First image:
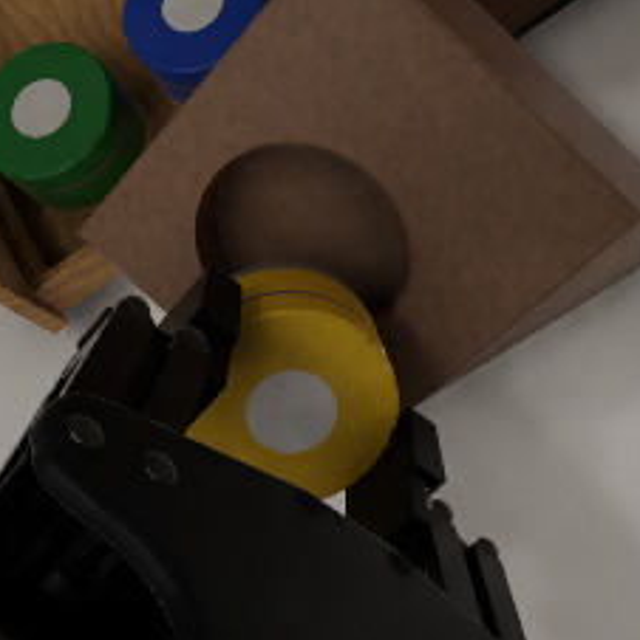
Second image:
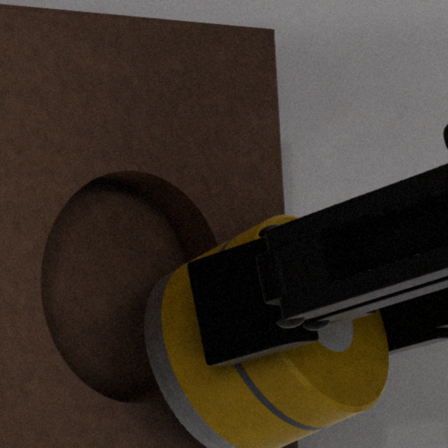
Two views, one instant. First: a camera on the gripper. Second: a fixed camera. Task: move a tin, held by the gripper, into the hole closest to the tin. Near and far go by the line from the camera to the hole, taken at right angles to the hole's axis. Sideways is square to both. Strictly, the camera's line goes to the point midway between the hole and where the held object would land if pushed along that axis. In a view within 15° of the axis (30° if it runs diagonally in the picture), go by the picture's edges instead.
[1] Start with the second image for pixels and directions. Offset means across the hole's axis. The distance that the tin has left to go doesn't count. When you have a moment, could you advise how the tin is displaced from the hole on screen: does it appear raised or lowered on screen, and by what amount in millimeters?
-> Lowered, 16 mm

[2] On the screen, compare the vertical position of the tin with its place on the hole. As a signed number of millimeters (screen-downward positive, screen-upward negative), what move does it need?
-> -16 mm

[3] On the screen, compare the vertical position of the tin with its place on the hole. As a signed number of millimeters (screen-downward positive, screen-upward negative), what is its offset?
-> +16 mm

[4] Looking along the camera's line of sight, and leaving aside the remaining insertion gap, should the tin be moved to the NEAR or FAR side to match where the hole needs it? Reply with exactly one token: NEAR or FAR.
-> NEAR

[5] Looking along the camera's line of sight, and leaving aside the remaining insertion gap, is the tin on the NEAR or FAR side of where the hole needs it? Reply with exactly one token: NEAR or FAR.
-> FAR

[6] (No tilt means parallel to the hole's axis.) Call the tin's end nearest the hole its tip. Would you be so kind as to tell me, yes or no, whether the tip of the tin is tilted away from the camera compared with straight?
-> No

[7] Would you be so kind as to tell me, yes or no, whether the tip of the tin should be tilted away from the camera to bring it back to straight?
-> Yes

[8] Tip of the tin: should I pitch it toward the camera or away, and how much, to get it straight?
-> Away, 14°

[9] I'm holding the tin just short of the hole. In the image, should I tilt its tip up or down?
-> Up
